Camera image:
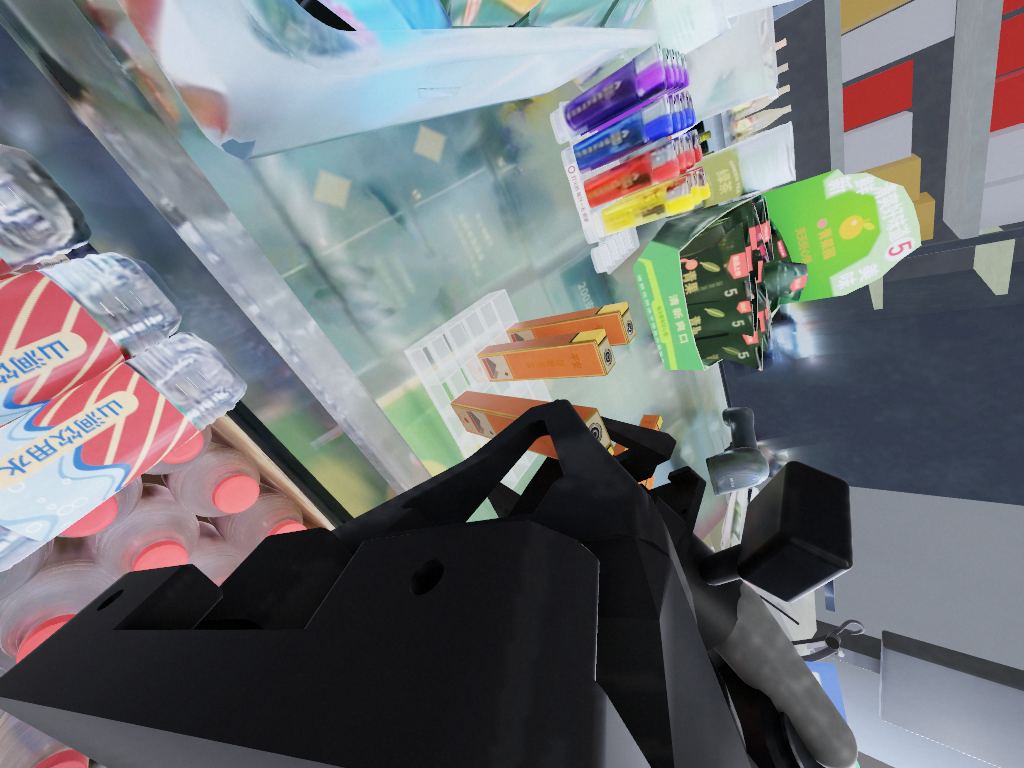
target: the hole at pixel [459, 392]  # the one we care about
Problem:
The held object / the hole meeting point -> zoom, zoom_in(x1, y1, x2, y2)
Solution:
zoom_in(400, 340, 560, 500)
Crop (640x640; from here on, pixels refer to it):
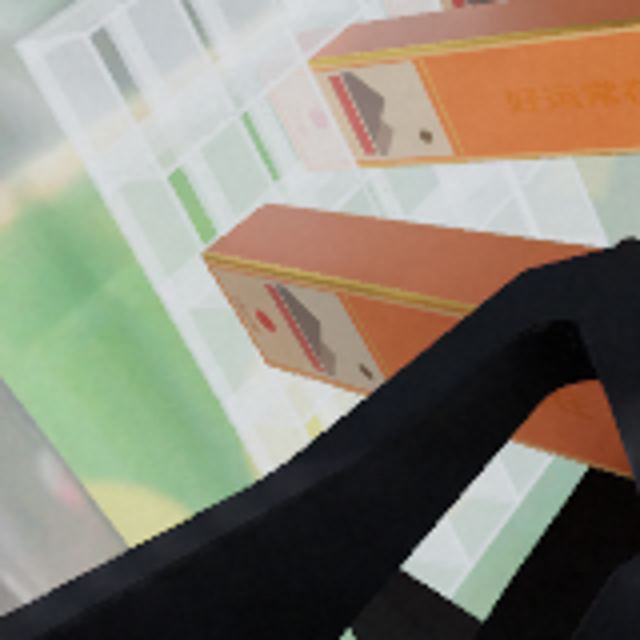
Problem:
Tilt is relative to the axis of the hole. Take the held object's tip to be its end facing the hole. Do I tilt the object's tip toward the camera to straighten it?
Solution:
Yes.
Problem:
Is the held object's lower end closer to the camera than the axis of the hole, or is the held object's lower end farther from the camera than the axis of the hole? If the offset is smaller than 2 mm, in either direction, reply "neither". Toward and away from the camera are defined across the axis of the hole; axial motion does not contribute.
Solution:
neither
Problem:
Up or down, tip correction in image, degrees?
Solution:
Down 5°
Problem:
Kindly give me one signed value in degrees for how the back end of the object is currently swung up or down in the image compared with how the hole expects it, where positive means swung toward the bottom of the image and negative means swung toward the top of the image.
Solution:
+5°
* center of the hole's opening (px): (236,210)
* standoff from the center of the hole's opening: 5.9 mm
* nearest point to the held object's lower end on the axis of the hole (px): (267,209)
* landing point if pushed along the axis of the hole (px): (234,283)
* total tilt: 13°
